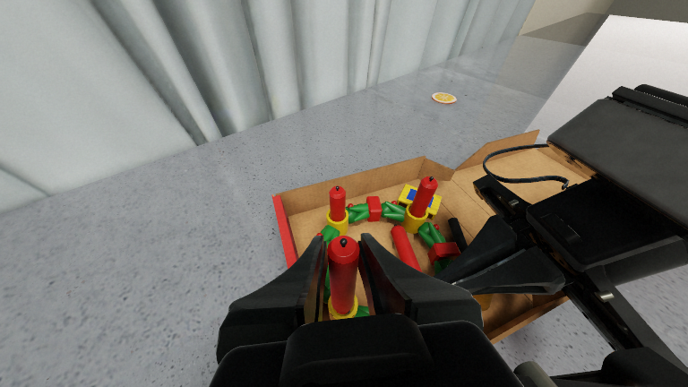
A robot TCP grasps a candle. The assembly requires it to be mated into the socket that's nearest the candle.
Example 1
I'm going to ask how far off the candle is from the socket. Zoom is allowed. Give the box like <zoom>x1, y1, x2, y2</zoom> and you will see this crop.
<zoom>300, 260, 400, 360</zoom>
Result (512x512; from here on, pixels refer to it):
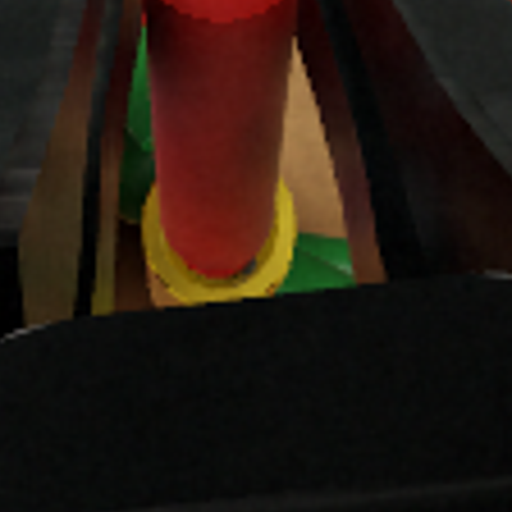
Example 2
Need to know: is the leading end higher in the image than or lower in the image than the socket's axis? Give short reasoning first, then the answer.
Leading end at [216, 235], socket at [218, 222]
Gap along the axis ≈ 11.5 mm
Pushed straight in, it lands at [215, 257]
Its miss has a component of 34.8 px down in the image
Scale that way ≈ 7.12 px/mm
Offset = 34.8 / 7.12 = 4.9 mm
Answer: lower
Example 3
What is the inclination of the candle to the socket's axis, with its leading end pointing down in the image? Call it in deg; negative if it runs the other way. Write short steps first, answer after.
Leading end at [216, 235]
50 mm back along its center line: [219, 72]
If it were straight, that would be at [220, 106]
The difference has a component of 35.1 px up in the image
At about 8.95 px/mm, that's 35.1 / 8.95 = 3.9 mm
Its top leans asin(3.9 / 50) = 4° that way, so its leading end points down in the image
Answer: 4
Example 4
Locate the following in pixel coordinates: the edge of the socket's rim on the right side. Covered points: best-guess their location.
[278, 222]
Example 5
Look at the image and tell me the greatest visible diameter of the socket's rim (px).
129 px
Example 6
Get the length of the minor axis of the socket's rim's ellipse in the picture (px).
118 px
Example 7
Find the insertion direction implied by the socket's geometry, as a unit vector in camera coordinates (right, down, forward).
[-0.01, 0.68, 0.74]
